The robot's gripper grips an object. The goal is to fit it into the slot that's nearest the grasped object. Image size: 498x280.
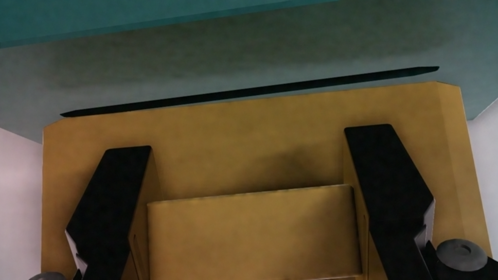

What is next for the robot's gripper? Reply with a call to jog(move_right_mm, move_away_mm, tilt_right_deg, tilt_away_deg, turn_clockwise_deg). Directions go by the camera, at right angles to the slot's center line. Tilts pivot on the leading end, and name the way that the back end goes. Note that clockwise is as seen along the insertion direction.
jog(-0.7, 7.7, 0, 1, -4)
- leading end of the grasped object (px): x=247, y=102
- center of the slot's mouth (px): x=242, y=93
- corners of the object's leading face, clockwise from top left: x=41, y=119, x=459, y=77, x=451, y=86, x=51, y=126
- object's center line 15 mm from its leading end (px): x=254, y=189
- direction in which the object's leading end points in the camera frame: [-0.08, -0.97, 0.25]
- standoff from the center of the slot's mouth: 4 mm
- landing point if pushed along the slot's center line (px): x=245, y=78
